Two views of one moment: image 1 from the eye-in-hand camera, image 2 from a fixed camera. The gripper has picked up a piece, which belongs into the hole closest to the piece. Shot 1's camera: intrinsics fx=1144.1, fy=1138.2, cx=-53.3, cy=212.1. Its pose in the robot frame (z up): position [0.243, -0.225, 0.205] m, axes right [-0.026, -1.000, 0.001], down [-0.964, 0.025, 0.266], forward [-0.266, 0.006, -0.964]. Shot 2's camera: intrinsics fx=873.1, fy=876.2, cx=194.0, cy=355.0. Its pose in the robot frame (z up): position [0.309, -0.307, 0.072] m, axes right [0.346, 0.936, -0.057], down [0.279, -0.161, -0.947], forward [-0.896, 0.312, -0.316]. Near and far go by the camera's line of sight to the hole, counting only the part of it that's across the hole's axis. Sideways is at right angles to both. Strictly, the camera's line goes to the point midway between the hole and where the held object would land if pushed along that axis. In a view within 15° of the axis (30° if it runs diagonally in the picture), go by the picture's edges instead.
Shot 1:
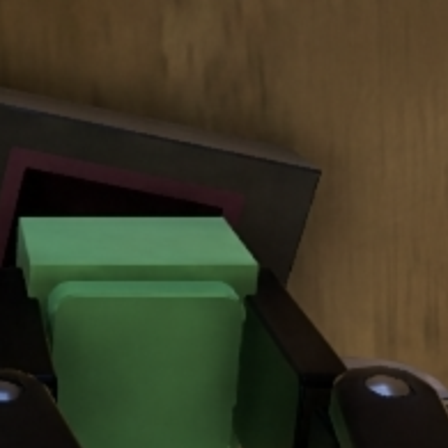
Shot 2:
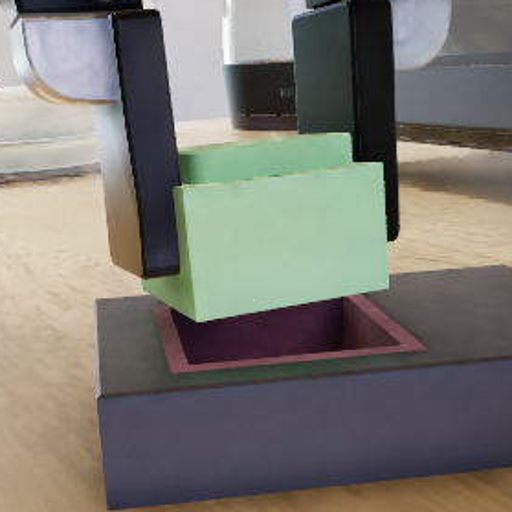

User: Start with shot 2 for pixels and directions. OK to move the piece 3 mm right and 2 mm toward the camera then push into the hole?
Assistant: No. Tilt the piece's tail end 3° right and 3° toward the camera, pivoting on its leading end. Twist it 11° clockwise, as seen from its tail end. Then make that move, and guide it straight in.

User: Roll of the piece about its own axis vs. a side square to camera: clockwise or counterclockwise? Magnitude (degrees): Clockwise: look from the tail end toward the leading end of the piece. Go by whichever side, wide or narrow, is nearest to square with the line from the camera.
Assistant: Counterclockwise, 21°
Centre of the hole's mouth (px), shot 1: (100, 281)
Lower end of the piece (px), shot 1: (115, 309)
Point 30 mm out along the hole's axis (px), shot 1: (128, 352)
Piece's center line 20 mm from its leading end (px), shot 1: (138, 368)
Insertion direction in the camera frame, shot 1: [0.00, -0.27, 0.96]
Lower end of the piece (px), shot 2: (257, 290)
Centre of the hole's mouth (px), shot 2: (274, 325)
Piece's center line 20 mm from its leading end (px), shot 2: (246, 167)
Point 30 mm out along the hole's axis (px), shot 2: (269, 138)
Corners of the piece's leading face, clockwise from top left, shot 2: (142, 290), (304, 264), (390, 289), (196, 323)
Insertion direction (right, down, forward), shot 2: [0.06, 0.95, 0.32]
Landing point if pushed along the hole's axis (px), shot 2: (258, 322)
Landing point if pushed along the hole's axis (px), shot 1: (110, 297)
